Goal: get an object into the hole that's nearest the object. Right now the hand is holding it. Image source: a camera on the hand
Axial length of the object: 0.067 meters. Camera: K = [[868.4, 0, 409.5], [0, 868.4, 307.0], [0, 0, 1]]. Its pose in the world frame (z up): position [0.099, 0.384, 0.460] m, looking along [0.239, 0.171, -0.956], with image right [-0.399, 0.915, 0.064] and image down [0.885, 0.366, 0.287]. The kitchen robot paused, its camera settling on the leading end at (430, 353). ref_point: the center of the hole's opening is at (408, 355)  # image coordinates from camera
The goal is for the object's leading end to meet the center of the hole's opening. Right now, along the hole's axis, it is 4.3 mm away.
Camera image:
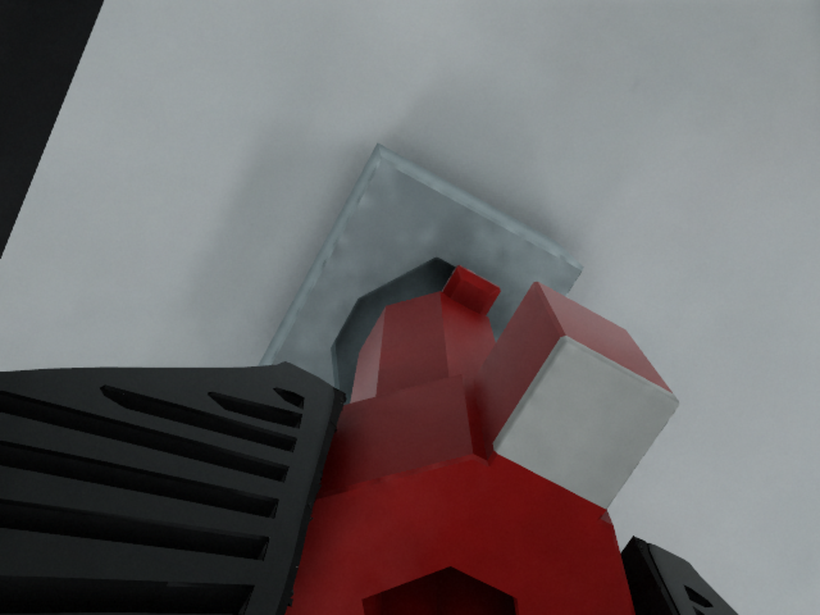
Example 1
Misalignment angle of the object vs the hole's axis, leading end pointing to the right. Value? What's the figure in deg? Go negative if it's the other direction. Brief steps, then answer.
Leading end at (430, 353)
50 mm back along its center line: (439, 526)
If it were straight, that would be at (474, 525)
The difference has a component of 34.3 px to the left
At about 10.17 px/mm, that's 34.3 / 10.17 = 3.4 mm
Its tail end leans asin(3.4 / 50) = 4° that way, so its leading end points to the right
Answer: 4
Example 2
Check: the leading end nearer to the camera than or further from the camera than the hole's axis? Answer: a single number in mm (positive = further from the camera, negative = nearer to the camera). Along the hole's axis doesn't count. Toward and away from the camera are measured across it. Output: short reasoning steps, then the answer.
Leading end at (430, 353), hole at (408, 355)
Gap along the axis ≈ 4.3 mm
Pushed straight in, it lands at (428, 344)
Its miss has a component of 7.0 px nearer to the camera
Scale that way ≈ 5.94 px/mm
Offset = 7.0 / 5.94 = 1.2 mm
Answer: -1.2
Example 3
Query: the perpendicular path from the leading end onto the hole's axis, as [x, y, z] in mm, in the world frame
[2.9, -2.1, 0.0]
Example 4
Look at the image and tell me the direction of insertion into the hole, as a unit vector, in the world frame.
[0.00, 0.00, -1.00]
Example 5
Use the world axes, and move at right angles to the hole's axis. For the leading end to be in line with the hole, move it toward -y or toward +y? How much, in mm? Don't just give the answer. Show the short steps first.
Move to the right ≈ -3.4 mm, along [-0.58, 0.82, 0.00]
Move further from the camera ≈ 1.2 mm, along [0.82, 0.58, 0.00]
y: -3.4 × 0.82 + 1.2 × 0.58 = -2.1 mm
Answer: -y, 2.1 mm
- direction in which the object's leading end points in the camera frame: [0.00, -0.29, 0.96]
